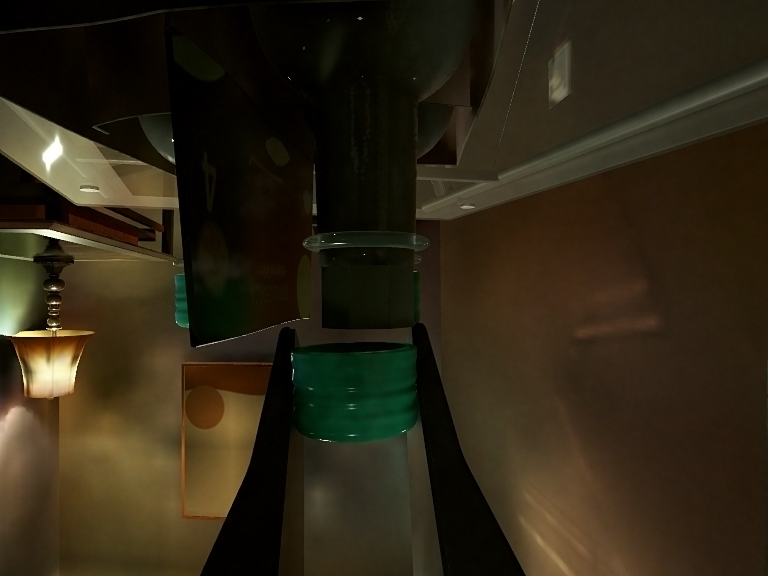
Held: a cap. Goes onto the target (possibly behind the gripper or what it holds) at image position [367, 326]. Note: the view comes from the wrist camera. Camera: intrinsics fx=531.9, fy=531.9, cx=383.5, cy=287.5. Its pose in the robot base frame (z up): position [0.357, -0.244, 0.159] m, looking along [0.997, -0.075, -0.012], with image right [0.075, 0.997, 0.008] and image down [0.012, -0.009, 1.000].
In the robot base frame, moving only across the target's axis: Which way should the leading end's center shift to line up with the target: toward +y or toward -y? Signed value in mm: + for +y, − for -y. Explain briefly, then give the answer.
Move to the right ≈ 2.8 mm, along [0.12, 0.99, 0.00]
Move further from the camera ≈ 3.9 mm, along [0.99, -0.12, 0.00]
y: 2.8 × 0.99 + 3.9 × -0.12 = 2.3 mm
Answer: 2.3
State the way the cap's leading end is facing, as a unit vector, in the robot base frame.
[0.00, -0.02, -1.00]
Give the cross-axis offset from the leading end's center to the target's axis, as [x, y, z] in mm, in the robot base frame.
[4.2, 2.3, 0.0]
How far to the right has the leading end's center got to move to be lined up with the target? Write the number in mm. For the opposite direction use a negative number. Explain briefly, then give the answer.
Leading end at (354, 346), target at (367, 326)
Gap along the axis ≈ 3.9 mm
Pushed straight on, it lands at (353, 327)
Its miss has a component of 13.3 px to the left
Scale that way ≈ 4.81 px/mm
Offset = 13.3 / 4.81 = 2.8 mm
Answer: 2.8
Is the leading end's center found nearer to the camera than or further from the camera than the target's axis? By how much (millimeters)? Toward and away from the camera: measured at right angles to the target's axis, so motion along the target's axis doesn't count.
Unclear from this view: somewhere between 10.0 mm nearer and 5.0 mm further. A closer look or another angle would help.
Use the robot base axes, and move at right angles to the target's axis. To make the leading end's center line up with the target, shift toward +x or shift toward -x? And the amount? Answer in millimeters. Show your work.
Move to the right ≈ 2.8 mm, along [0.12, 0.99, 0.00]
Move further from the camera ≈ 3.9 mm, along [0.99, -0.12, 0.00]
x: 2.8 × 0.12 + 3.9 × 0.99 = 4.2 mm
Answer: +x, 4.2 mm
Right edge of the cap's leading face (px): (416, 345)
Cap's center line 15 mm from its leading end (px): (355, 420)
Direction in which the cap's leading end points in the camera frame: [-0.03, -1.00, 0.02]
